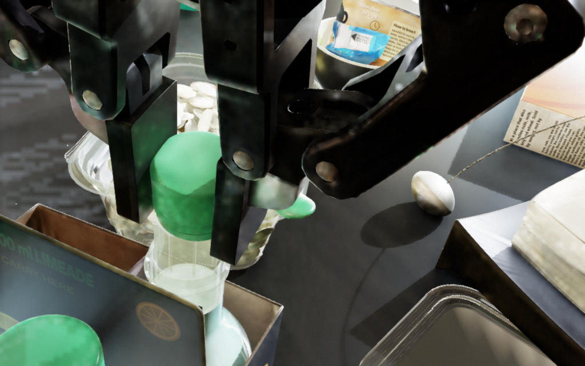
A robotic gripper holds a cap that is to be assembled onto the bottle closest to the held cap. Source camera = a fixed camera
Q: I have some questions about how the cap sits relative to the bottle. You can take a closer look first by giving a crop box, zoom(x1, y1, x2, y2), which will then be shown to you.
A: zoom(90, 130, 260, 300)
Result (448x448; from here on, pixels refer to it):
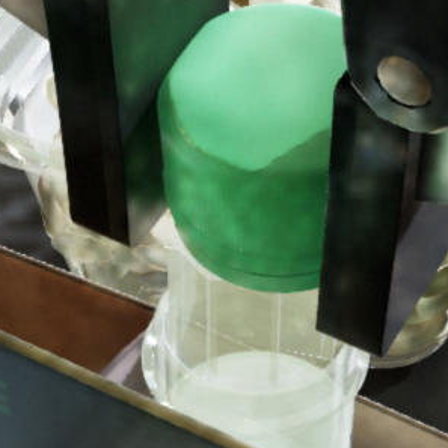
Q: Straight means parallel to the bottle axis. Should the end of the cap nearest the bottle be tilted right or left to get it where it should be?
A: left
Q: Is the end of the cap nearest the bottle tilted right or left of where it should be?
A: right
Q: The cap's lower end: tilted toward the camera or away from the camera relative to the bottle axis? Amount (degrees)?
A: Away, 14 degrees
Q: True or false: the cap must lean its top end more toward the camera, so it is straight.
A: False
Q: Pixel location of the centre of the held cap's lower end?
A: [285, 200]
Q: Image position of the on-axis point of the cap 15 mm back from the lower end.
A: [282, 115]
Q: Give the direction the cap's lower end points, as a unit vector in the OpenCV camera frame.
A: [-0.11, 0.61, 0.78]
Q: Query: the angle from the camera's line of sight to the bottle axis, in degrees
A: 49 degrees
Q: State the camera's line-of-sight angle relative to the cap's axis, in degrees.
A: 35 degrees
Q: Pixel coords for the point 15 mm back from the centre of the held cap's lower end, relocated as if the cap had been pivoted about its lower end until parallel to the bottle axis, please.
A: [289, 90]
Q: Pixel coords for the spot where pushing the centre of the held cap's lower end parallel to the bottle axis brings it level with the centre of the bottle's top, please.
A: [284, 225]
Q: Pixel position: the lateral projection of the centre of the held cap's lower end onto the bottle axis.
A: [260, 200]
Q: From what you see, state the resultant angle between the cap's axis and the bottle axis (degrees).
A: 14 degrees
